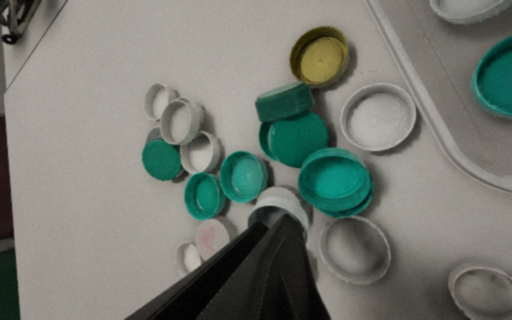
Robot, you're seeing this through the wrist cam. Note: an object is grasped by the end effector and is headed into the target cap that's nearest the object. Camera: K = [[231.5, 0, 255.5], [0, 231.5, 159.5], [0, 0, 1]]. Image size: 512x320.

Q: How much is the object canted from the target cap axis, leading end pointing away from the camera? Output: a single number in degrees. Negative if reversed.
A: 8
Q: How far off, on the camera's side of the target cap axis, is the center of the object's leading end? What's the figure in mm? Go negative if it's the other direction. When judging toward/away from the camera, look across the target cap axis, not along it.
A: 5
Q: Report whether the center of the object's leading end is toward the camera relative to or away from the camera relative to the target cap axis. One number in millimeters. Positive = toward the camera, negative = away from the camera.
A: 5
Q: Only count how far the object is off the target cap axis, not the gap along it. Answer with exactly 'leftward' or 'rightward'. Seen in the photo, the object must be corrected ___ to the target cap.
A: rightward
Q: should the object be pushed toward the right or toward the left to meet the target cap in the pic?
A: toward the right
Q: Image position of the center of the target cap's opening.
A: (332, 185)
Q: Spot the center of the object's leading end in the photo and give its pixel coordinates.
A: (281, 217)
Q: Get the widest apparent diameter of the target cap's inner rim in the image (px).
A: 69
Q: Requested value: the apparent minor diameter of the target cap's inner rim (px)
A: 53
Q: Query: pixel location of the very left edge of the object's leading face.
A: (255, 212)
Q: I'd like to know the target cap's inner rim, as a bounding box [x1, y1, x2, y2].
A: [299, 156, 368, 210]
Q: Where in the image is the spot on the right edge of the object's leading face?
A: (308, 222)
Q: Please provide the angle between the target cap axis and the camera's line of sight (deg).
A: 38
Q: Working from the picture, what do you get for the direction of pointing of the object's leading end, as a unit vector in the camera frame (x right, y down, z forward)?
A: [0.33, -0.40, 0.85]
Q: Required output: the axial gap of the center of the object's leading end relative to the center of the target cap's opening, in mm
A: 35
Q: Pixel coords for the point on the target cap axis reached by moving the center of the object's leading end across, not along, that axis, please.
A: (335, 231)
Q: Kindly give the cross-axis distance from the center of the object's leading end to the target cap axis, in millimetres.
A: 26
